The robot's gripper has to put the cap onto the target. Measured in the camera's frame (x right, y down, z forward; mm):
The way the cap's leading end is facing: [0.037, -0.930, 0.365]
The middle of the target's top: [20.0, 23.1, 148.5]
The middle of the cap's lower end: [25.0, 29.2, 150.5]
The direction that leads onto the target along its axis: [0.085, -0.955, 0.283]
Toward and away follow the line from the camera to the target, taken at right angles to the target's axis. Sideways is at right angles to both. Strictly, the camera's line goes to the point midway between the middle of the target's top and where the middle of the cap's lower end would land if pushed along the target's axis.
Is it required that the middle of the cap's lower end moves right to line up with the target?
No

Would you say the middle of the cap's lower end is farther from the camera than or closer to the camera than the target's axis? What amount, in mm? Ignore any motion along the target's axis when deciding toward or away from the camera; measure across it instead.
Farther, 4.4 mm

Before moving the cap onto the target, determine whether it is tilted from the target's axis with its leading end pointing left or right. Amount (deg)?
Left, 3 degrees

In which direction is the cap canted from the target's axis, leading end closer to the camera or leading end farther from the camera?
Farther
